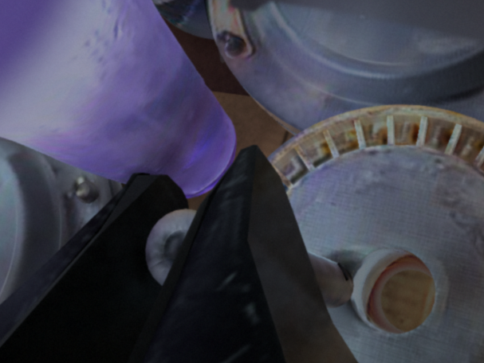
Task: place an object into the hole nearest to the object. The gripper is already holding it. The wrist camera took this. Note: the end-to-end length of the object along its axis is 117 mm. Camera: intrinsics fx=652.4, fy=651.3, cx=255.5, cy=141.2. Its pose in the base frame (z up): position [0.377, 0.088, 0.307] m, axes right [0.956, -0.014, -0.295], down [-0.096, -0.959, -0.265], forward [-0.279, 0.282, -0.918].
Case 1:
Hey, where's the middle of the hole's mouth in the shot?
[391, 290]

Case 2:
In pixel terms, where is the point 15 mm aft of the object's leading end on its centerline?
[321, 282]

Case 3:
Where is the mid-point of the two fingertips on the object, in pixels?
[187, 158]

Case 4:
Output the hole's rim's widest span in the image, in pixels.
88 px

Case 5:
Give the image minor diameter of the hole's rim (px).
84 px

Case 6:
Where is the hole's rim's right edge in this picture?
[435, 289]

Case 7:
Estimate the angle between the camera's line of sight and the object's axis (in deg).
11°

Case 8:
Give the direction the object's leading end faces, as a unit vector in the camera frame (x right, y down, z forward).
[0.29, 0.25, 0.92]

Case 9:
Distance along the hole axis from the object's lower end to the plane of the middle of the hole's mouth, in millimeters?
Unclear when looking along the axis: roughly 5 to 28 mm. A look from the side would settle it.

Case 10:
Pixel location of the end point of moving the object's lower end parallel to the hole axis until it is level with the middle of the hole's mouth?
[339, 287]

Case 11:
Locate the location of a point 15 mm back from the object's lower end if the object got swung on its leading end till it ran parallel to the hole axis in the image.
[321, 281]

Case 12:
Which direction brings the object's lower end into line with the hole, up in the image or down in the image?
down

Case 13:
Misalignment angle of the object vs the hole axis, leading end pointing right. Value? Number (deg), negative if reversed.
0

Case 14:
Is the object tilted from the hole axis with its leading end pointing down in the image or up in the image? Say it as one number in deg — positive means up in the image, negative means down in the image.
1

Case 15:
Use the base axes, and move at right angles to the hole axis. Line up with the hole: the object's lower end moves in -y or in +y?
-y

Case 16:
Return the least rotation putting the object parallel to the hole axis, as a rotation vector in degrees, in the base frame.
[-1, 0, 0]

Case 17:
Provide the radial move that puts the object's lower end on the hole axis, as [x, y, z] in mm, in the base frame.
[16.9, -1.3, 0.0]

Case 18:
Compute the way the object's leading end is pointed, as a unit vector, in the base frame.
[0.00, 0.02, -1.00]
